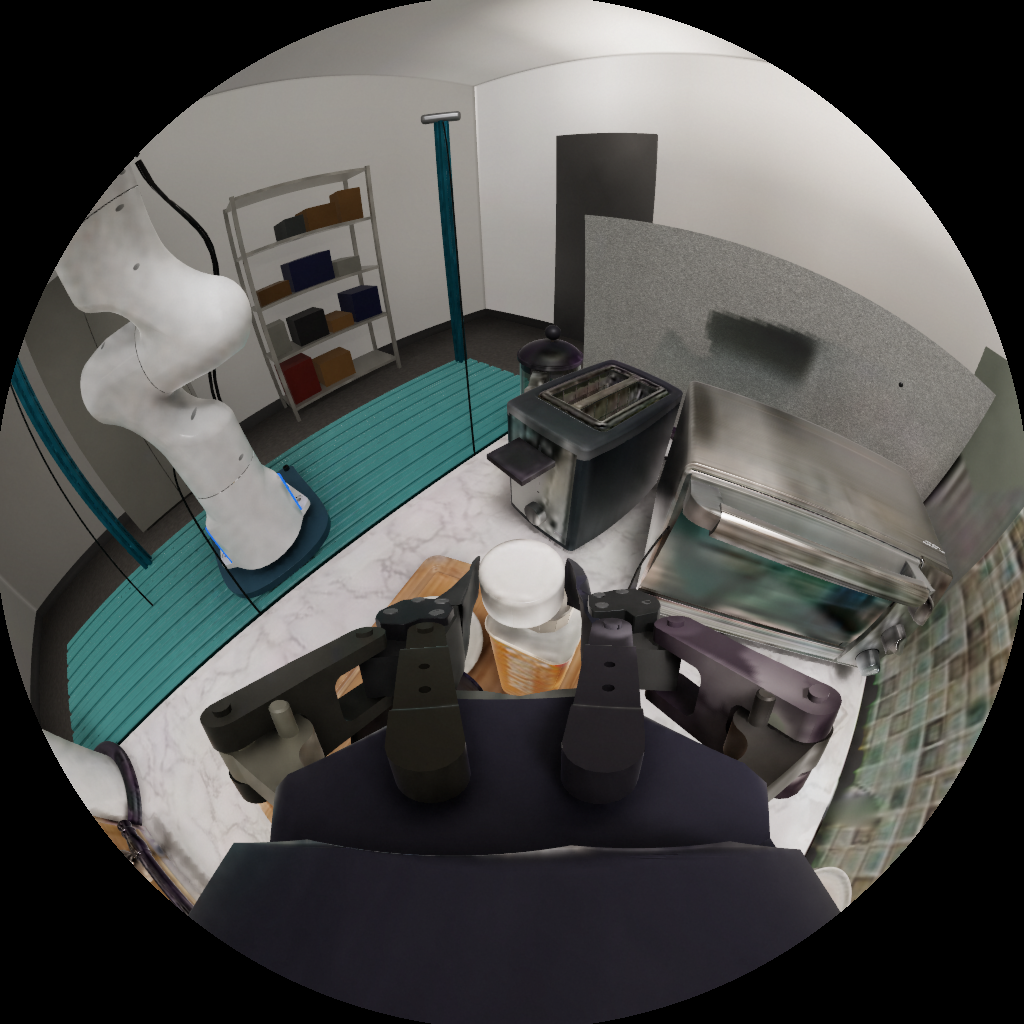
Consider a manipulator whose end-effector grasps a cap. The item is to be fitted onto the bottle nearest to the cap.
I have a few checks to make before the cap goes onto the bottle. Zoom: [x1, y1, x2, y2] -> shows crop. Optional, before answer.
[400, 480, 610, 690]
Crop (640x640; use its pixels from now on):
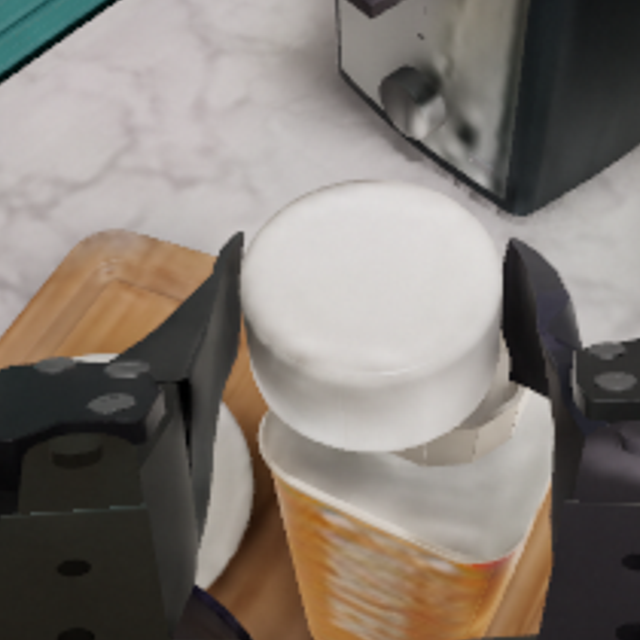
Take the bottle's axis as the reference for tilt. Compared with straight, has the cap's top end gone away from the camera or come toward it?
Away
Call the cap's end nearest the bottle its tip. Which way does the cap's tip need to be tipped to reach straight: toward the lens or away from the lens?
Away from the lens, by 7°.
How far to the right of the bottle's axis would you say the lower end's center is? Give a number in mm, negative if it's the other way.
-12.5
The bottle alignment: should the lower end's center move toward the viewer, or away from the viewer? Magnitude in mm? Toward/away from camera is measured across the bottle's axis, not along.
13.9 mm away
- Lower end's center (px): (374, 349)
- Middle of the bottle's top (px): (443, 347)
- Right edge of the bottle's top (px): (538, 351)
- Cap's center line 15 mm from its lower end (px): (373, 294)
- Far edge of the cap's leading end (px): (383, 255)
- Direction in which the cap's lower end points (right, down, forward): [0.04, 0.76, 0.65]
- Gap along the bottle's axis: 23.1 mm
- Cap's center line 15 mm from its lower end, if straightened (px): (374, 303)
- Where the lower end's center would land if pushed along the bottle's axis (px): (374, 407)
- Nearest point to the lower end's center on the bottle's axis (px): (450, 284)
